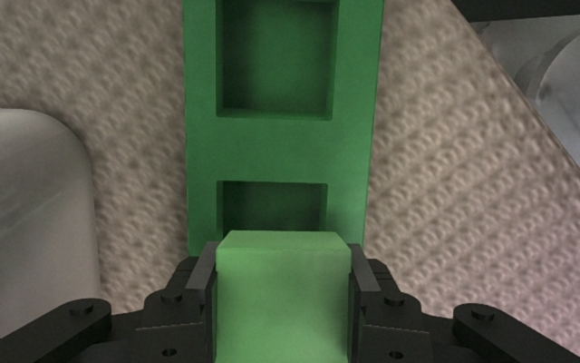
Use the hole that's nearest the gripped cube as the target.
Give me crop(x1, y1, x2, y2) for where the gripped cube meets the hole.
crop(150, 103, 410, 363)
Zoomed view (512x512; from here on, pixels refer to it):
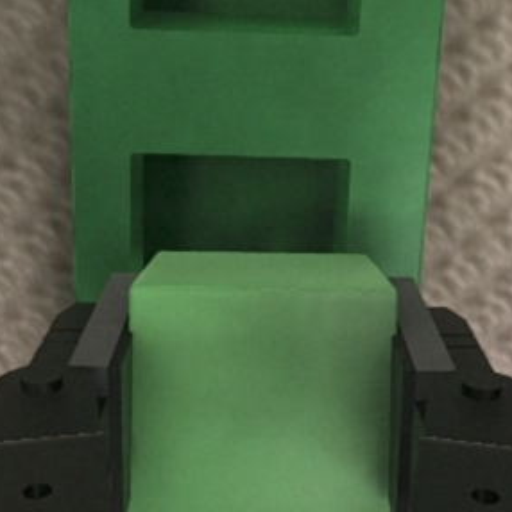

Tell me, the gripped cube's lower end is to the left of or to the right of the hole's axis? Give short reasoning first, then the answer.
Leading end at [260, 356], hole at [238, 258]
Gap along the axis ≈ 9.1 mm
Pushed straight in, it lands at [260, 332]
Its miss has a component of 21.7 px right
Scale that way ≈ 5.62 px/mm
Offset = 21.7 / 5.62 = 3.9 mm
So: right

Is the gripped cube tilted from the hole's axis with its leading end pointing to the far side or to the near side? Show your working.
If it were straight, the gripped cube would be seen about 28° from end-on
It's seen about 13° from end-on
Its tail end leans 28 - 13 = 15° to the near side, so its leading end points to the far side
So: far side

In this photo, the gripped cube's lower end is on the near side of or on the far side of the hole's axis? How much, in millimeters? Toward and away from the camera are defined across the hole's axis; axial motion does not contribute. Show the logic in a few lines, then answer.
Leading end at [260, 356], hole at [238, 258]
Gap along the axis ≈ 9.1 mm
Pushed straight in, it lands at [260, 332]
Its miss has a component of 74.0 px to the far side
Scale that way ≈ 5.13 px/mm
Offset = 74.0 / 5.13 = 14.4 mm
So: 14.4 mm to the far side

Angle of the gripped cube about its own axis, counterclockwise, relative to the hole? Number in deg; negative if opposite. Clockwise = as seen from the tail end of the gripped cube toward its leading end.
1
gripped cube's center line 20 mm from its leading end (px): [261, 387]
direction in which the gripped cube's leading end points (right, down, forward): [-0.02, -0.03, 1.00]
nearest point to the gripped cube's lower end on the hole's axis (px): [237, 279]
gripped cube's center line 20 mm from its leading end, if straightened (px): [262, 420]
